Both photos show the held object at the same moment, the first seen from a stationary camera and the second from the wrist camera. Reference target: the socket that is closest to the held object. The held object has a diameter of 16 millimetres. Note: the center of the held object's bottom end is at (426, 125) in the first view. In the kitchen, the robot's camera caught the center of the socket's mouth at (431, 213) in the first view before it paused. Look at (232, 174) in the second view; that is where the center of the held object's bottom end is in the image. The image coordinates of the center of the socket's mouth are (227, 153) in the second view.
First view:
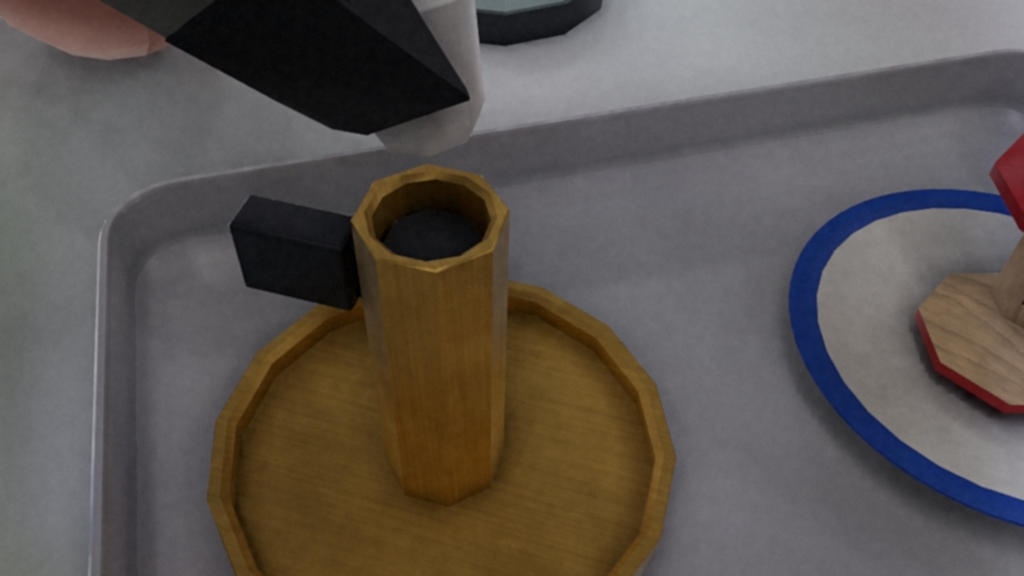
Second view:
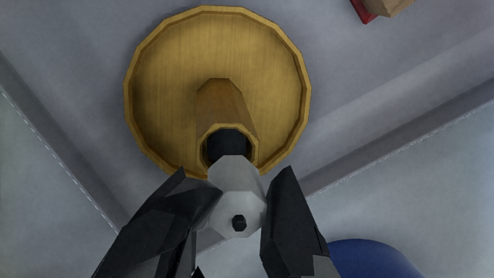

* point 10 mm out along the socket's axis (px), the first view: (428, 164)
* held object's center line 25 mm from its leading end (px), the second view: (239, 222)
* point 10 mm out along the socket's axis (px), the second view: (229, 164)
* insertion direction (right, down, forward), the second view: [-0.11, -0.37, 0.92]
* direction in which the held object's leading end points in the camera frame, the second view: [-0.11, -0.45, 0.89]
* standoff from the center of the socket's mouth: 17.5 mm
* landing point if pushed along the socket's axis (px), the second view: (228, 152)
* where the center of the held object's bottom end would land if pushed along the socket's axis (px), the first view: (431, 215)

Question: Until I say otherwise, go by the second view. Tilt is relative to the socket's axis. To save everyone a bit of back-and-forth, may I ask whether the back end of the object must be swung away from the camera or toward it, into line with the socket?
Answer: Toward

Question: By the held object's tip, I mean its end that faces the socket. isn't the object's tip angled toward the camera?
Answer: yes

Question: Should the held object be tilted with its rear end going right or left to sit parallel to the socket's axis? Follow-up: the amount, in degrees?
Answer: right, 1 degree
